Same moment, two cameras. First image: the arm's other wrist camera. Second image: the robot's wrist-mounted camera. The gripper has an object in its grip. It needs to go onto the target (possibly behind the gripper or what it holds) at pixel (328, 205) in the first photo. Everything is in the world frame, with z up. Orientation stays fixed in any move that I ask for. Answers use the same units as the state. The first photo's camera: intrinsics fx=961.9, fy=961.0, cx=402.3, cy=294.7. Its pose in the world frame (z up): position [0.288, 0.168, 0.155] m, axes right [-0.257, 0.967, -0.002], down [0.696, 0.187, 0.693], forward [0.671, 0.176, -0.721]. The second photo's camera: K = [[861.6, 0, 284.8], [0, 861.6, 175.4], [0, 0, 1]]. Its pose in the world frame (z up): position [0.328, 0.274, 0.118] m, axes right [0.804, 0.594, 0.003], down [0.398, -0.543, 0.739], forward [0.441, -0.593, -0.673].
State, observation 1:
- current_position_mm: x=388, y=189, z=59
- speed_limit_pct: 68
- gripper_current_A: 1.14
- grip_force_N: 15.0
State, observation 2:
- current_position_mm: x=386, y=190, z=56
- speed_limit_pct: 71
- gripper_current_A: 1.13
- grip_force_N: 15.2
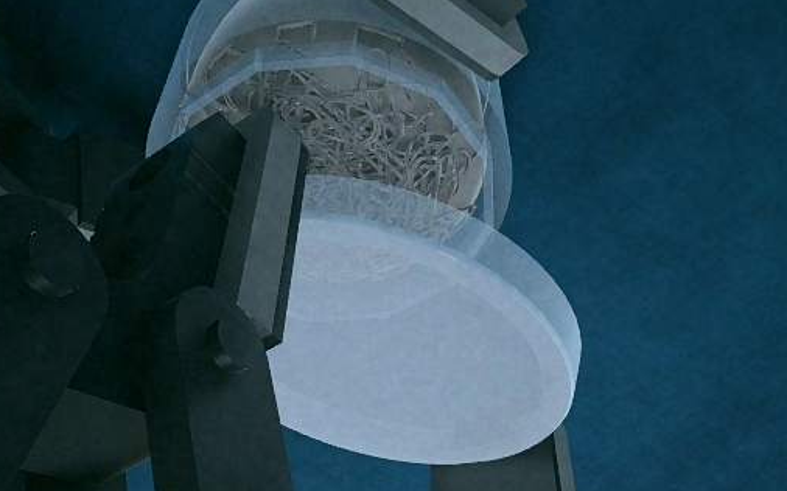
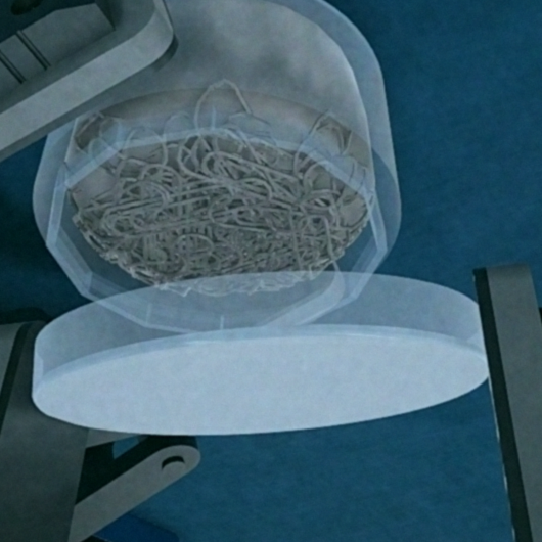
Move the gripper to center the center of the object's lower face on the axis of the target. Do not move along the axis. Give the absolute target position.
x=383, y=181, z=56
